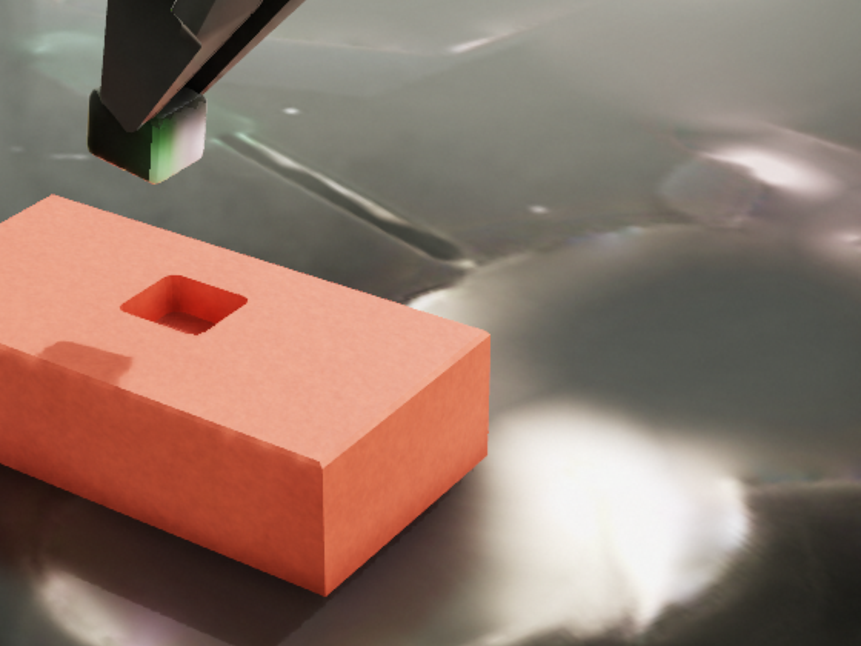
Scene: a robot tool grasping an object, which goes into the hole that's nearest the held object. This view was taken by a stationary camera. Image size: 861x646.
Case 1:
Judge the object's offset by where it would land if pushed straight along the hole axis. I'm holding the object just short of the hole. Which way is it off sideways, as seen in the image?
Left.

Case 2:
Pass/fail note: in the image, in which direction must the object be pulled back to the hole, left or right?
Right

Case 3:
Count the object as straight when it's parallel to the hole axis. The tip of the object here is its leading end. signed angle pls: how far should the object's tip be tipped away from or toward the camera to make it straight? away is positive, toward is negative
-7°

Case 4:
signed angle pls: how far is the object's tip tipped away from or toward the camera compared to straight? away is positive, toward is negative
+7°

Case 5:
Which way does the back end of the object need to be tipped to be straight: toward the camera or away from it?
The back end needs to be tipped away from the camera.

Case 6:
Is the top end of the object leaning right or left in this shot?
Right.

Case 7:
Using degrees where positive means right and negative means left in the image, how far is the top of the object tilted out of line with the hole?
6°

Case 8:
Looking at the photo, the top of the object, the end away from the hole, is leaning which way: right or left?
right

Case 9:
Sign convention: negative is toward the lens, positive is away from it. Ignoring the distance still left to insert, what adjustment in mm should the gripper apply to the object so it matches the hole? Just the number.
1.2
